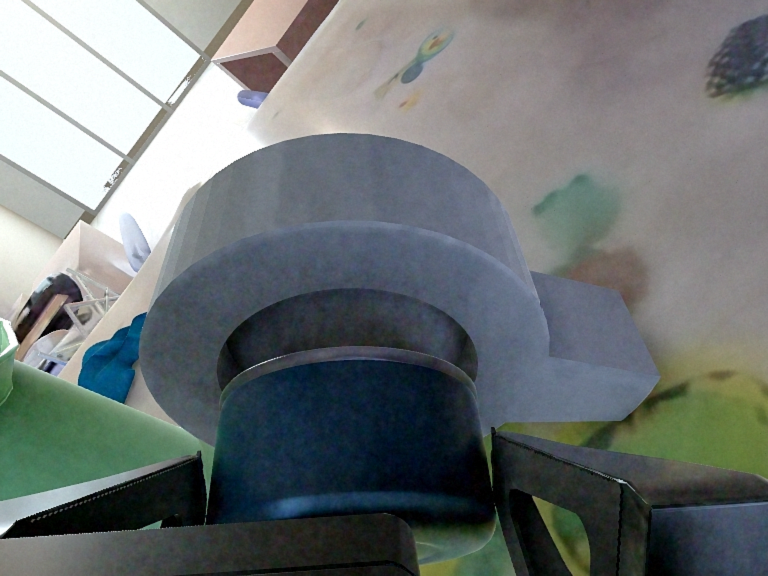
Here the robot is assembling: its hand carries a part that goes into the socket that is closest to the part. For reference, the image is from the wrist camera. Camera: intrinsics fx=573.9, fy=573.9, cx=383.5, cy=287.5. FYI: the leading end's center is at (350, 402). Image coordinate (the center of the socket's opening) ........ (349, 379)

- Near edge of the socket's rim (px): (347, 288)
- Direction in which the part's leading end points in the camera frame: [-0.05, -0.84, 0.55]
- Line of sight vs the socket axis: 54°
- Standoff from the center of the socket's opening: 8.5 mm
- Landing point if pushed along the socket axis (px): (349, 378)
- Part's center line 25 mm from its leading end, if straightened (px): (351, 486)
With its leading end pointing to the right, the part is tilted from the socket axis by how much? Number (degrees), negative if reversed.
0
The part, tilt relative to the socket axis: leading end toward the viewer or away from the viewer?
Toward
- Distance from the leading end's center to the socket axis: 0.7 mm
